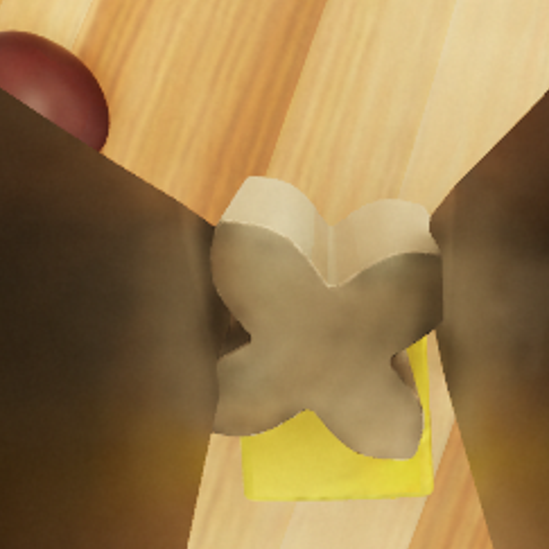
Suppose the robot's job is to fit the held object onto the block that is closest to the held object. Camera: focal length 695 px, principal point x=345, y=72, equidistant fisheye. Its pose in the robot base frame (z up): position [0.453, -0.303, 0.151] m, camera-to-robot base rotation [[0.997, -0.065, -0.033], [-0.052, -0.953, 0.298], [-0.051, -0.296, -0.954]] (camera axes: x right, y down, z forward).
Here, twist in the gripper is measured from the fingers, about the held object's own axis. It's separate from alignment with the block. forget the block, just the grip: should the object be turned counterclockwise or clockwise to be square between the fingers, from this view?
counterclockwise
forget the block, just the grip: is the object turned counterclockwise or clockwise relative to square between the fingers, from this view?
clockwise
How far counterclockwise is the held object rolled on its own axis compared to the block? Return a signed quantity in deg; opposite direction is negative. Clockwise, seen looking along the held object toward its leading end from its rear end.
-13
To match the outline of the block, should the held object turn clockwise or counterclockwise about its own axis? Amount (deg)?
counterclockwise, 13°
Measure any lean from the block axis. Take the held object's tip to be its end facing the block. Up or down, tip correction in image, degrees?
Down 19°
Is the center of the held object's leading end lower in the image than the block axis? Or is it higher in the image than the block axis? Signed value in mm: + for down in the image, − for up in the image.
-20
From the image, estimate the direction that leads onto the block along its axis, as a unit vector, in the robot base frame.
[0.00, 0.00, -1.00]
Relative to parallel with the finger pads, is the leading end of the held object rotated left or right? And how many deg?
left, 1°
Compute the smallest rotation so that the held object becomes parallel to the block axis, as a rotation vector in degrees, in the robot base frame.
[-19, -4, 0]
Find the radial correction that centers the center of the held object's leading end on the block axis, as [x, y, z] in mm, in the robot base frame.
[-0.2, -20.1, 0.0]
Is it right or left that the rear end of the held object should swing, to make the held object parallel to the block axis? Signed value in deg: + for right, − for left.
-4
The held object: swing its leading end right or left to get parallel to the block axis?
right
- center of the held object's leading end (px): x=321, y=275
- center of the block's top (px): x=332, y=410
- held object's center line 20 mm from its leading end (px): x=320, y=332
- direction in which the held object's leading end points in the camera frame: [-0.03, -0.02, 1.00]
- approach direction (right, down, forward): [0.05, 0.30, 0.95]
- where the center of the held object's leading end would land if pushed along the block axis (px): x=326, y=275
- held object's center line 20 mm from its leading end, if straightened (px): x=305, y=273
